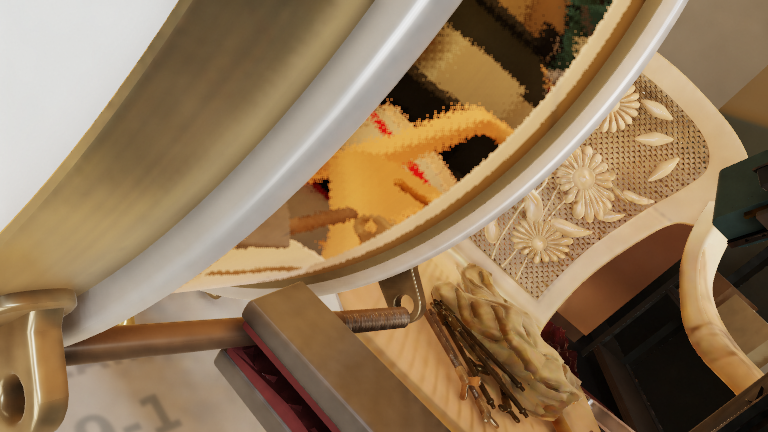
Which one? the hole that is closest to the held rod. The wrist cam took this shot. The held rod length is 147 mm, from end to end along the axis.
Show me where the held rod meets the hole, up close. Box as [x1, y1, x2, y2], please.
[340, 260, 470, 390]
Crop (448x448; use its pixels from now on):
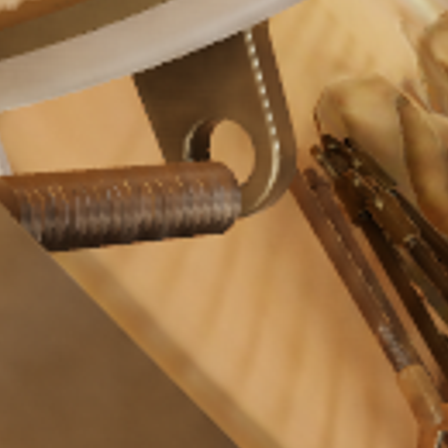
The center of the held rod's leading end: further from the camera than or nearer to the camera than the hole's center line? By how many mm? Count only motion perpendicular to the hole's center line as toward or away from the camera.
nearer, 5.4 mm
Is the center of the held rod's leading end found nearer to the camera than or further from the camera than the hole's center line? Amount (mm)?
nearer, 5.4 mm
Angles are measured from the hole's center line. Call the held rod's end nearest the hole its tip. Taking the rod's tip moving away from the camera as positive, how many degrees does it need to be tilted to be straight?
13°
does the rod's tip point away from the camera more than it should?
no
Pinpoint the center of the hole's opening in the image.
(220, 155)
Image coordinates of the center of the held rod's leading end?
(219, 196)
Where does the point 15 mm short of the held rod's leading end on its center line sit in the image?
(95, 207)
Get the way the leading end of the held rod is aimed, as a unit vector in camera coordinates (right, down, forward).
[0.70, 0.08, 0.71]
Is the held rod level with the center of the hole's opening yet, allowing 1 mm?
no
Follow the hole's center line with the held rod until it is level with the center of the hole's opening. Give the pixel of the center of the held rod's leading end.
(280, 180)
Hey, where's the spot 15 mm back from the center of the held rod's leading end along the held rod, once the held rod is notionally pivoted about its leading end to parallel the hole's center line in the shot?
(132, 220)
